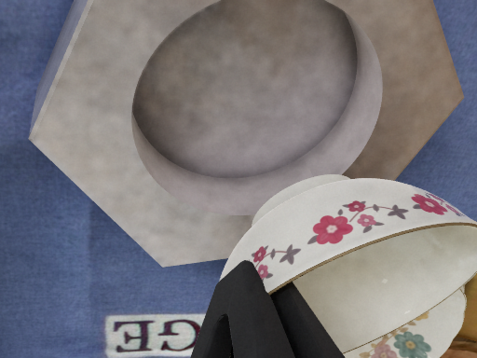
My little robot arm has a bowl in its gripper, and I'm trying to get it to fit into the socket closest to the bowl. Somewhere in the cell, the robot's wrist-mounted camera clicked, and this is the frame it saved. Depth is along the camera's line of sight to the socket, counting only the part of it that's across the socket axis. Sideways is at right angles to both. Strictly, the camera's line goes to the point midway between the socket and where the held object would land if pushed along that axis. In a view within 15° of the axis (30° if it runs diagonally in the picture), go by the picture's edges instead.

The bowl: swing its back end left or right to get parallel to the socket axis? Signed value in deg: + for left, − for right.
2
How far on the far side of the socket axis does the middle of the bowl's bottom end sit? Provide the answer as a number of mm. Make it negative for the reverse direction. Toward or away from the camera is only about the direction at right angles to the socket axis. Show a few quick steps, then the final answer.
Leading end at [304, 210], socket at [261, 117]
Gap along the axis ≈ 14.9 mm
Pushed straight in, it lands at [292, 183]
Its miss has a component of 72.7 px away from the camera
Scale that way ≈ 2.3 px/mm
Offset = 72.7 / 2.3 = 31.6 mm
Answer: 31.6
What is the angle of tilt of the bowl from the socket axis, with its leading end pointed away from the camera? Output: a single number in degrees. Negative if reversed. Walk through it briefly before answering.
If it were straight, the bowl would be seen about 44° from end-on
It's seen about 63° from end-on
Its back end leans 63 - 44 = 19° away from the camera, so its leading end points toward the camera
Answer: -19
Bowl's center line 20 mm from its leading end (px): [328, 260]
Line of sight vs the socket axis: 34 degrees
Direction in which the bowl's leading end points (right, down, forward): [-0.33, -0.77, 0.54]
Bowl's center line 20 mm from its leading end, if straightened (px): [322, 251]
